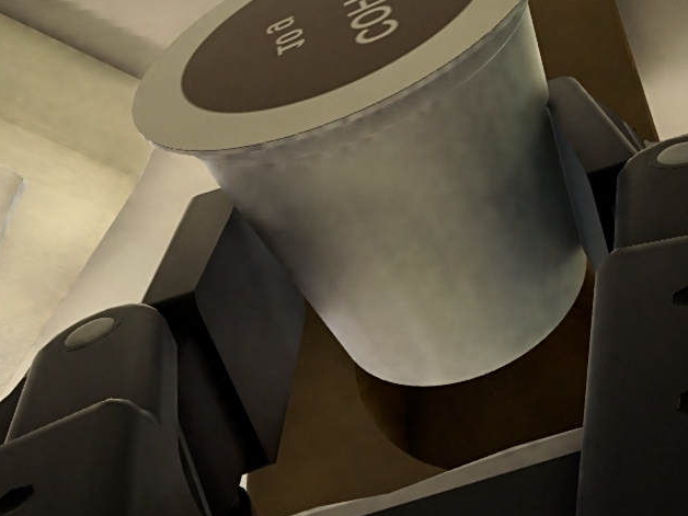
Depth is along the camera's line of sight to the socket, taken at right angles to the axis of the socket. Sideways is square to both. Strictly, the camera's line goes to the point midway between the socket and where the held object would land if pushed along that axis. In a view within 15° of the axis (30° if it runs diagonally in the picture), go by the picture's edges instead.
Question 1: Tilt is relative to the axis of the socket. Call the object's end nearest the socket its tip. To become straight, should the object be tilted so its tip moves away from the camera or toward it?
It should be tilted so its tip moves away from the camera.
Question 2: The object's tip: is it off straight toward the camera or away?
Toward, by 16°.
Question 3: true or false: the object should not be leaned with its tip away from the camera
false
